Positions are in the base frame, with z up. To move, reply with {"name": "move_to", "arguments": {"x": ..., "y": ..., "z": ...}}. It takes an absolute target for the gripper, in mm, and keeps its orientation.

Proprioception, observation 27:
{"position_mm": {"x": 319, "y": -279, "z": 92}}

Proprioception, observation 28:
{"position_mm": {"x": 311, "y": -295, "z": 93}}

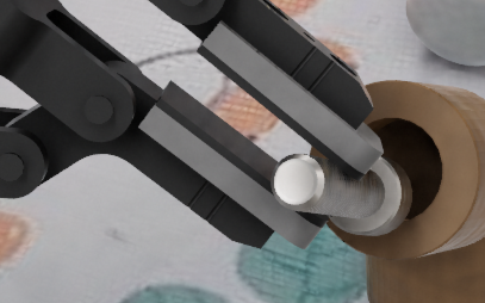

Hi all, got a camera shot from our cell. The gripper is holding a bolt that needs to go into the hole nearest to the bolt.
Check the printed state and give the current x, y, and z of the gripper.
{"x": 311, "y": -295, "z": 93}

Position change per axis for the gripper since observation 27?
{"x": -8, "y": -16, "z": 1}
